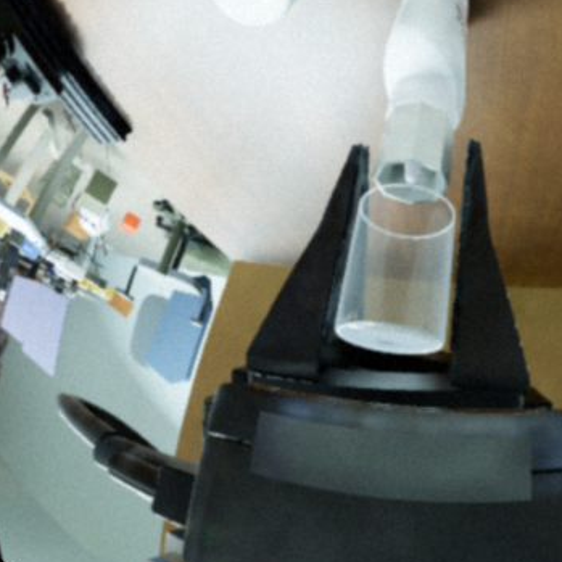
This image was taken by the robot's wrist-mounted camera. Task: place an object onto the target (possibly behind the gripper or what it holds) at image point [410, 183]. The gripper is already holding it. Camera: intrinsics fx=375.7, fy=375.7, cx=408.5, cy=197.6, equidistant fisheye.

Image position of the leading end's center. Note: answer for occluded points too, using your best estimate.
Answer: (407, 212)

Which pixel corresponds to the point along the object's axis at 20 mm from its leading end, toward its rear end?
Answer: (399, 270)

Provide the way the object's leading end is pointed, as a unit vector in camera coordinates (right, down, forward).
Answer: [0.12, -0.81, 0.57]

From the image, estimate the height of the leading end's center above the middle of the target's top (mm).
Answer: 10

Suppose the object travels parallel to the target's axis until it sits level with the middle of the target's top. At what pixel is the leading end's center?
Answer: (411, 187)

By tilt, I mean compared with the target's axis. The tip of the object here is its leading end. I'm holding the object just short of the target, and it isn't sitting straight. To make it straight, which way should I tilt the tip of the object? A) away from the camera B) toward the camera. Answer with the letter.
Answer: B

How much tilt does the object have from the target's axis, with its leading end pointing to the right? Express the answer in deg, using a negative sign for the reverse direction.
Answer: -1

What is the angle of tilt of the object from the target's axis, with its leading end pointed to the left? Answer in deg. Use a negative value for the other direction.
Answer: 1

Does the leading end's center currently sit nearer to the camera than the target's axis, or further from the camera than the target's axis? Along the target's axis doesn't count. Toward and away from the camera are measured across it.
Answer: Further

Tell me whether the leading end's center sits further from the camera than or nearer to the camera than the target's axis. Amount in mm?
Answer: 2 mm further
